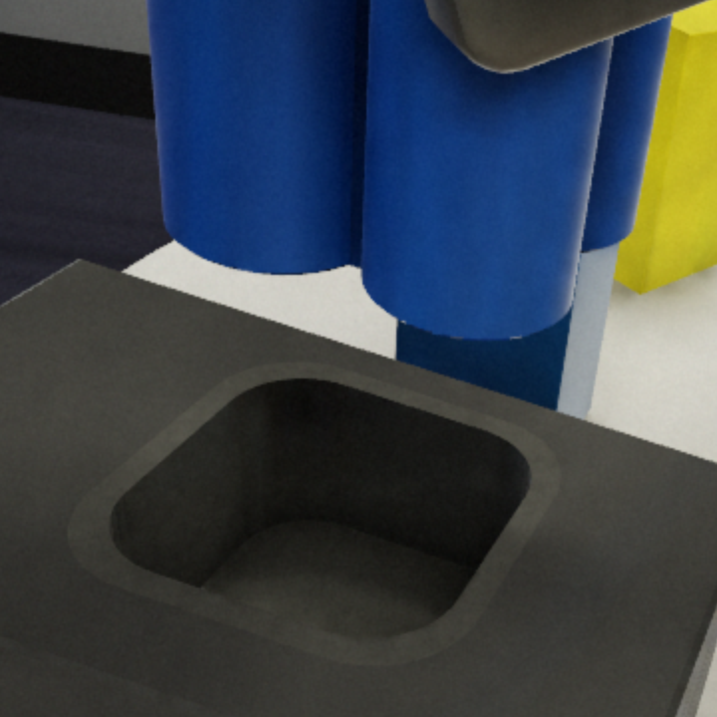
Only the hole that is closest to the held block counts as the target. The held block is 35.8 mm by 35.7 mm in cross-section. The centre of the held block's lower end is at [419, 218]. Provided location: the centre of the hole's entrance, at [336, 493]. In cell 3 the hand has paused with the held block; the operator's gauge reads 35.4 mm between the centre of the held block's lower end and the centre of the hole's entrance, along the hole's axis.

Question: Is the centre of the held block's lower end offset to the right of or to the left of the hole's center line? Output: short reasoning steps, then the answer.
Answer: Lower end at [419, 218], hole at [336, 493]
Gap along the axis ≈ 35.4 mm
Pushed straight in, it lands at [404, 504]
Its miss has a component of 68.5 px to the right
Scale that way ≈ 9.45 px/mm
Offset = 68.5 / 9.45 = 7.2 mm
=> Right
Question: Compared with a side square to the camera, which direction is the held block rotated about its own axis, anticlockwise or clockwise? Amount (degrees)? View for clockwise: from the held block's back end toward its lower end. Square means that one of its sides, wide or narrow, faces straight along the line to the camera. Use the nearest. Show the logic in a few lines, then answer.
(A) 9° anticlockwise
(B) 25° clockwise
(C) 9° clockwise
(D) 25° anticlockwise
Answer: Across its lower end, its midline runs from [242, 162] to [600, 275]
Square to the camera, that would run from [211, 196] to [609, 239]
So it's rolled about 25° clockwise
=> B
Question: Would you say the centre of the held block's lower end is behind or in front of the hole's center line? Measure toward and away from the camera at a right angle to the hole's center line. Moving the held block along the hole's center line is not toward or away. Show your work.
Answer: Lower end at [419, 218], hole at [336, 493]
Gap along the axis ≈ 35.4 mm
Pushed straight in, it lands at [404, 504]
Its miss has a component of 10.8 px toward the viewer
Scale that way ≈ 5.91 px/mm
Offset = 10.8 / 5.91 = 1.8 mm
=> In front
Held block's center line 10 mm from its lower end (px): [425, 116]
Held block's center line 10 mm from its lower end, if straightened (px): [424, 116]
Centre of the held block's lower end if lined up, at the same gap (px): [337, 202]
